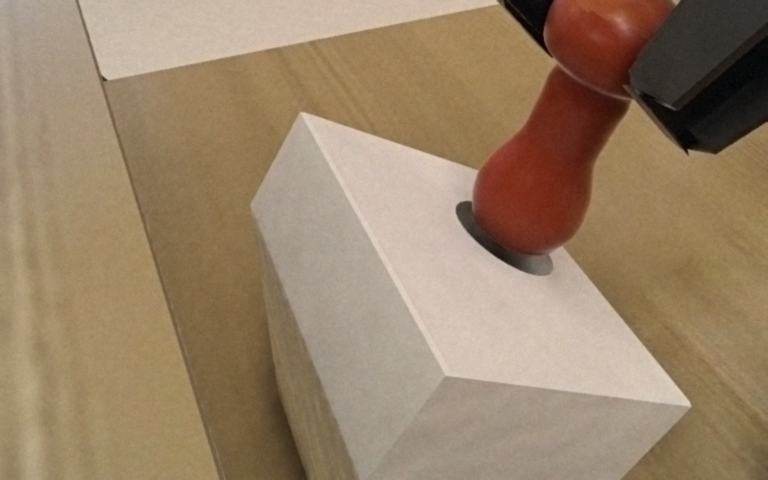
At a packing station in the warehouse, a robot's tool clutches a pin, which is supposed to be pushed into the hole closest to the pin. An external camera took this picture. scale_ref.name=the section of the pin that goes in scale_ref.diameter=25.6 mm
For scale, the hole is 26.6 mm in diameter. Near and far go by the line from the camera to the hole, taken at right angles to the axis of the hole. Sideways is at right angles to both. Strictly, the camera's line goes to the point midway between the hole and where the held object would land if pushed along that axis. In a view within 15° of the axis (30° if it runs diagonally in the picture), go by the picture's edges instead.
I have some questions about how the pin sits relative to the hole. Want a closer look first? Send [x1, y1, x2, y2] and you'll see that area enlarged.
[340, 10, 740, 410]
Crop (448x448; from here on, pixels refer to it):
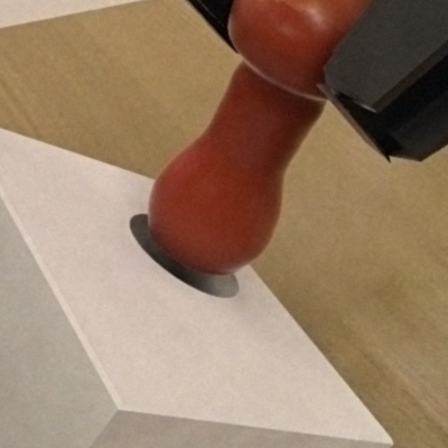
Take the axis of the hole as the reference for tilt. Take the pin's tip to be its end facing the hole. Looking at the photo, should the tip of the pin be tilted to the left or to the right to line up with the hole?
To the left.
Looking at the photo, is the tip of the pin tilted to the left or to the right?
To the right.
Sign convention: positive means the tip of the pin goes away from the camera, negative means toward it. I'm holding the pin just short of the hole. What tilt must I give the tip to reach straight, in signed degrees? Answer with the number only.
-14.8
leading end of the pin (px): (196, 239)
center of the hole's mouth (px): (184, 254)
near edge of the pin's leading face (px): (179, 265)
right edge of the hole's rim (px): (238, 292)
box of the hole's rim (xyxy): [129, 214, 238, 297]
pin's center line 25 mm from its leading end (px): (251, 140)
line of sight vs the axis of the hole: 69.9 degrees
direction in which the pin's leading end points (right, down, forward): [-0.30, 0.72, 0.62]
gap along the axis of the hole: 4 mm
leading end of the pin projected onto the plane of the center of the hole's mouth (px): (185, 255)
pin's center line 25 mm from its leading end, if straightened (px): (270, 138)
